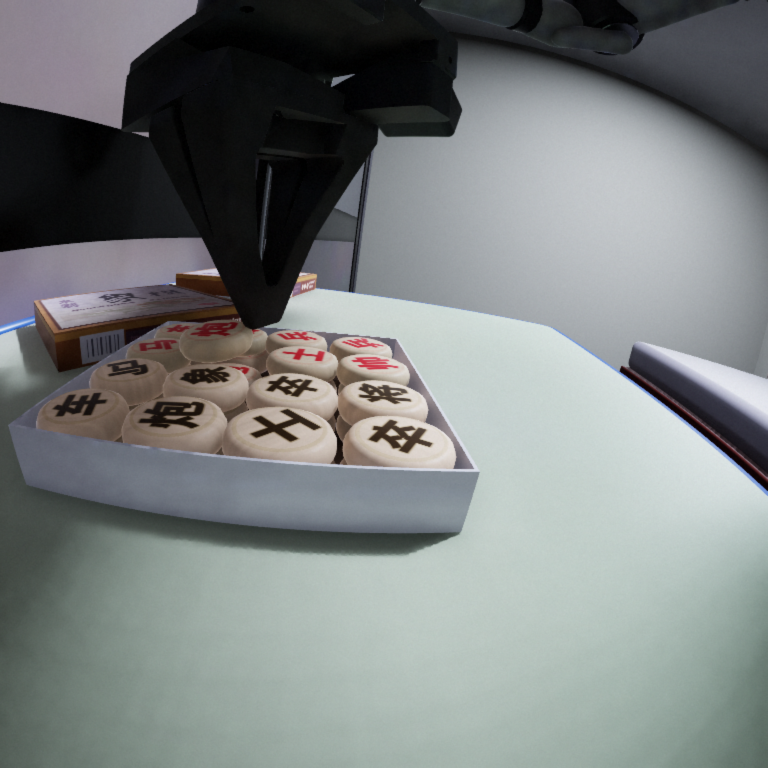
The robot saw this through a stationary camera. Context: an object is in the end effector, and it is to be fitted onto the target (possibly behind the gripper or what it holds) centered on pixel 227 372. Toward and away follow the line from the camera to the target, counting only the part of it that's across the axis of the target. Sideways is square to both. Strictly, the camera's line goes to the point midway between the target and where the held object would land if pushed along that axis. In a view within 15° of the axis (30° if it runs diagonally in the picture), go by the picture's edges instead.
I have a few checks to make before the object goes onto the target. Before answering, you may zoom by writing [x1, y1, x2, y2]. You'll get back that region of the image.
[150, 280, 310, 440]
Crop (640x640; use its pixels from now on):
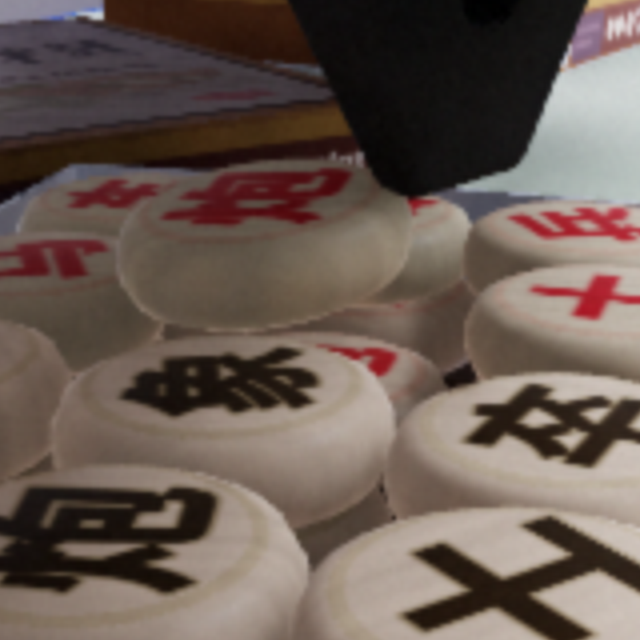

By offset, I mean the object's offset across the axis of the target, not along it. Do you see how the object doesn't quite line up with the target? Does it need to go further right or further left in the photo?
It needs to go further right.

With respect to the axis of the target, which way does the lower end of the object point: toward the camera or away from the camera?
Away

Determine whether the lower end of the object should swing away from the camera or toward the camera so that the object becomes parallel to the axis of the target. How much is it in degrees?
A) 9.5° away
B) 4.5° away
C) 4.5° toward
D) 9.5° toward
C

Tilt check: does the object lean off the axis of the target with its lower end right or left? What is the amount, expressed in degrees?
Right, 6.9°

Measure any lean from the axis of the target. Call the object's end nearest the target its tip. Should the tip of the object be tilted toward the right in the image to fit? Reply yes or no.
no
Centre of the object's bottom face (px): (269, 282)
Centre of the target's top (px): (310, 368)
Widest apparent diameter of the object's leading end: 276 px
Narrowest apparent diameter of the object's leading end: 102 px
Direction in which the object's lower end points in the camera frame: [-0.05, 0.89, 0.45]
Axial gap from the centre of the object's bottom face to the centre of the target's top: 8.8 mm
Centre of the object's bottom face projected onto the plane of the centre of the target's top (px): (270, 376)
